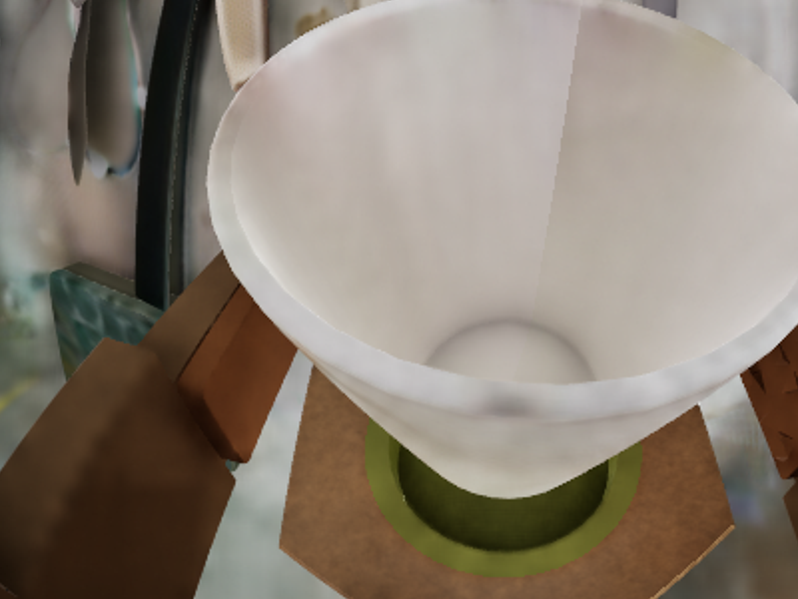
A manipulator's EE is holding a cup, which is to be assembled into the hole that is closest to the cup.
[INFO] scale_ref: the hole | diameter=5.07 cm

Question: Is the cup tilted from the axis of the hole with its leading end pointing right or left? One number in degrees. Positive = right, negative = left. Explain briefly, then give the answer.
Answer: Leading end at (506, 401)
50 mm back along its center line: (519, 260)
If it were straight, that would be at (510, 227)
The difference has a component of 9.4 px right
At about 7.38 px/mm, that's 9.4 / 7.38 = 1.3 mm
Its rear end leans asin(1.3 / 50) = 1° that way, so its leading end points left
=> -1
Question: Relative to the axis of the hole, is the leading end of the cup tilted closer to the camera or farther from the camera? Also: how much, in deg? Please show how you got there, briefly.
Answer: Leading end at (506, 401)
50 mm back along its center line: (519, 260)
If it were straight, that would be at (510, 227)
The difference has a component of 31.0 px closer to the camera
At about 4.98 px/mm, that's 31.0 / 4.98 = 6.2 mm
Its rear end leans asin(6.2 / 50) = 7° that way, so its leading end points farther from the camera
=> farther, 7°
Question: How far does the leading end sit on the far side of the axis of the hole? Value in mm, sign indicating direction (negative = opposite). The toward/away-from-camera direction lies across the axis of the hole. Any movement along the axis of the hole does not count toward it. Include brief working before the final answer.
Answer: Leading end at (506, 401), hole at (503, 441)
Gap along the axis ≈ 5.7 mm
Pushed straight in, it lands at (506, 413)
Its miss has a component of 28.0 px farther from the camera
Scale that way ≈ 3.92 px/mm
Offset = 28.0 / 3.92 = 7.1 mm
=> 7.1
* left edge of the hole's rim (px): (389, 434)
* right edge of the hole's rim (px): (617, 438)
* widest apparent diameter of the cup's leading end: 201 px
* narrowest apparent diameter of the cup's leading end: 181 px
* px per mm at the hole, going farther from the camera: 4.0
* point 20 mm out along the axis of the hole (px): (503, 398)
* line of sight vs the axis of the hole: 24°
